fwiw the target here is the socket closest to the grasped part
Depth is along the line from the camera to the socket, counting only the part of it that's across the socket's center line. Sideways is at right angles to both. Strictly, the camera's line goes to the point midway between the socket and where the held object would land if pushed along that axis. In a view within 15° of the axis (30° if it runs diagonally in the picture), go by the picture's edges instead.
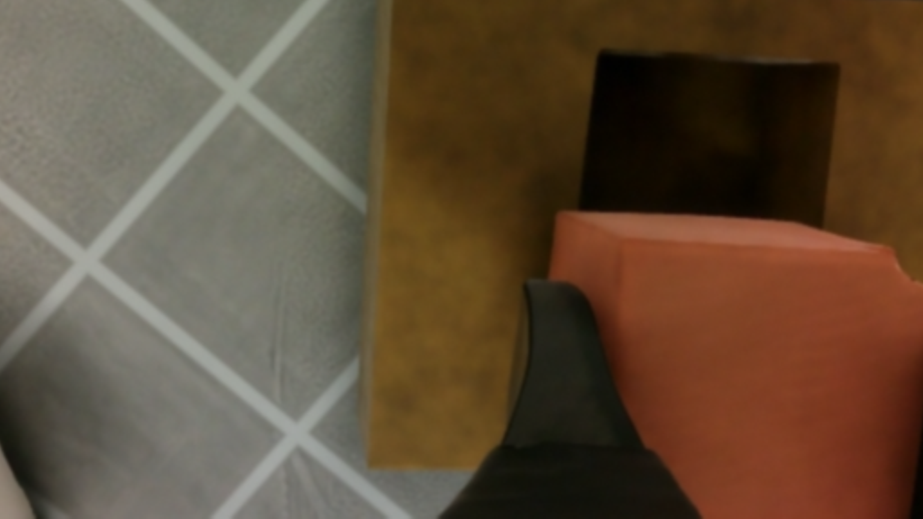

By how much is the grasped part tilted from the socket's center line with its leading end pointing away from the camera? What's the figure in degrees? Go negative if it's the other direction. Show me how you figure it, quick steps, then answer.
If it were straight, the grasped part would be seen about 28° from end-on
It's seen about 22° from end-on
Its tail end leans 28 - 22 = 6° toward the camera, so its leading end points away from the camera
So: 6
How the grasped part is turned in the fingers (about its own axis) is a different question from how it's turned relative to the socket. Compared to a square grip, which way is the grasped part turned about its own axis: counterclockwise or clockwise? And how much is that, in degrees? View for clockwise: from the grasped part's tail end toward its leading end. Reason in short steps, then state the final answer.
Across its leading end, its midline runs from (652, 447) to (673, 213)
Square in the fingers, that would run from (651, 447) to (674, 213)
So it's rolled about 0°
So: 0 degrees
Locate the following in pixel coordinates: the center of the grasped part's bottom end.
(662, 331)
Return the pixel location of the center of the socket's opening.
(705, 181)
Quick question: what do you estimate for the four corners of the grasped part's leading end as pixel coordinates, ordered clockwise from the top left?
(549, 206), (796, 220), (773, 454), (531, 440)
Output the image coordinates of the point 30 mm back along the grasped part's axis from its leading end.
(743, 393)
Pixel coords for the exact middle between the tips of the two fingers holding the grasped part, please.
(692, 343)
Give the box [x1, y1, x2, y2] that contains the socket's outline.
[571, 47, 841, 307]
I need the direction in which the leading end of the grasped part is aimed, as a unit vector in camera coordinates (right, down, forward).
[0.00, -0.09, 1.00]
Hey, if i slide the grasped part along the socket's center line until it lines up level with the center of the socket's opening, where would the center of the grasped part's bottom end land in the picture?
(651, 323)
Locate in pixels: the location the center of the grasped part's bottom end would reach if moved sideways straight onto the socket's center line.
(719, 184)
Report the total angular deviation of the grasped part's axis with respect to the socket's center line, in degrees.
6 degrees
